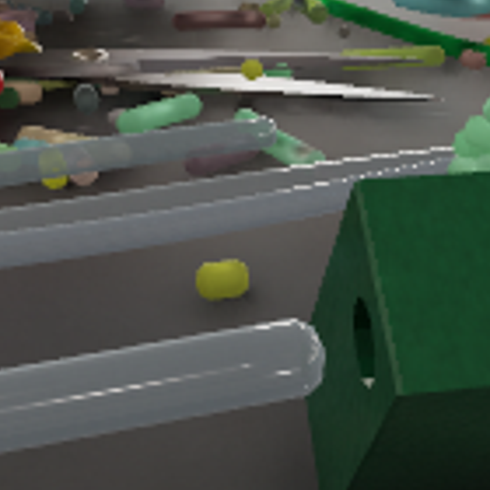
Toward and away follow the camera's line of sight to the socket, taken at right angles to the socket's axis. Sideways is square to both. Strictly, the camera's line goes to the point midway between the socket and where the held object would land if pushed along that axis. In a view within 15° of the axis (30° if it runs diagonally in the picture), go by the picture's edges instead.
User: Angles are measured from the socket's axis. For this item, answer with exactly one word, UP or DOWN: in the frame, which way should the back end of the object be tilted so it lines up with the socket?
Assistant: UP
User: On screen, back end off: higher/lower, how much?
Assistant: Lower, 5°
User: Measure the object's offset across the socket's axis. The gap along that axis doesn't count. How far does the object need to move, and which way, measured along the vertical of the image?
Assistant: 1 mm toward the top
